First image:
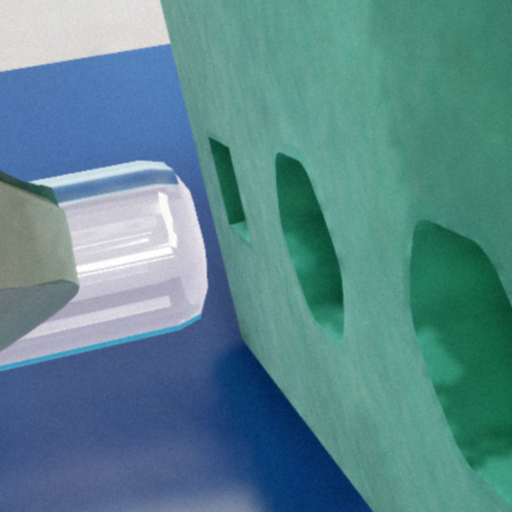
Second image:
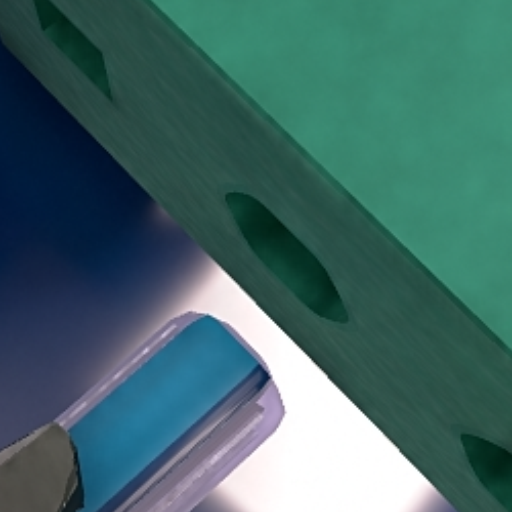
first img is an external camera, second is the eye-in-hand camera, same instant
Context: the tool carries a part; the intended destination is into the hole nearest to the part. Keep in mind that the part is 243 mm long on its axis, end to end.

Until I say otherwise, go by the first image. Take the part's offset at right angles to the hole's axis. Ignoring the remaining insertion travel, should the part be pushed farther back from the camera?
Yes.
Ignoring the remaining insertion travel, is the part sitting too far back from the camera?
No.
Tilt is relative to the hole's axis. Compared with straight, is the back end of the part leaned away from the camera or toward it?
Toward the camera
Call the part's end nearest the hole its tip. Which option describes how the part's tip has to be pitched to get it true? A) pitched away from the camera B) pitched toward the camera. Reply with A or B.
B
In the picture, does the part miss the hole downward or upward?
It misses upward in the picture.
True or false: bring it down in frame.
True
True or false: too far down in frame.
False
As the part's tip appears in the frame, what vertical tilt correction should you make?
Tip tilted up
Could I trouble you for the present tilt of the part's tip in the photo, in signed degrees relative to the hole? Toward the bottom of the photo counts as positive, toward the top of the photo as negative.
+4°
